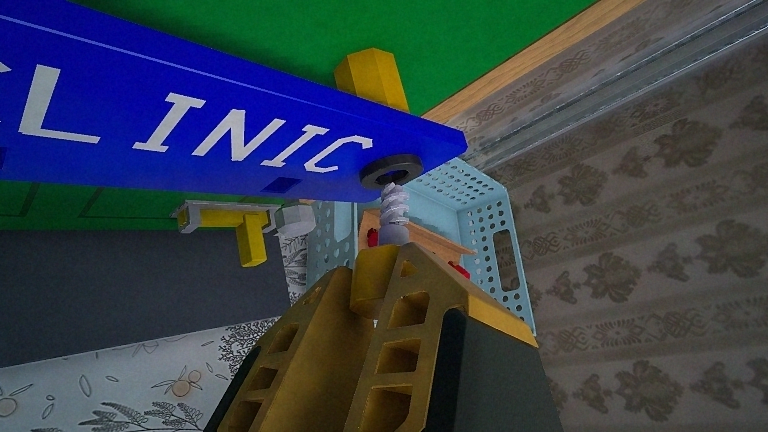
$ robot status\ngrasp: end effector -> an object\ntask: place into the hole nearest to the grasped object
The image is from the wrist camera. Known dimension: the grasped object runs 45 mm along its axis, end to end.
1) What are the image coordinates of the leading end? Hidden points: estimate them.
(395, 188)
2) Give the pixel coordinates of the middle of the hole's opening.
(392, 177)
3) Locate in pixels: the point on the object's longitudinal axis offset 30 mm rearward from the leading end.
(392, 265)
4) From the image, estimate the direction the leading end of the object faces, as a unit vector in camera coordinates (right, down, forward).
[0.04, -0.87, 0.50]
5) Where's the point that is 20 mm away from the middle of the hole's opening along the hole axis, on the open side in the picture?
(405, 228)
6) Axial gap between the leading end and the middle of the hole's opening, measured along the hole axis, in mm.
5.4 mm
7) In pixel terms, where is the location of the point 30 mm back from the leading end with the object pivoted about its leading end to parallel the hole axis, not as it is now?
(416, 269)
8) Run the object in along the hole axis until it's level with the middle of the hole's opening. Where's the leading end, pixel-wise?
(391, 174)
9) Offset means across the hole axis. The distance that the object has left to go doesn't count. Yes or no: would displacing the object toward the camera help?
No
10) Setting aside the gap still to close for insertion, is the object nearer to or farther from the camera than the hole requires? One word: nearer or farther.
nearer
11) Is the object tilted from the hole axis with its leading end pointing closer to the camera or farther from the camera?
farther
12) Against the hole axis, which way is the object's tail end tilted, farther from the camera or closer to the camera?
closer
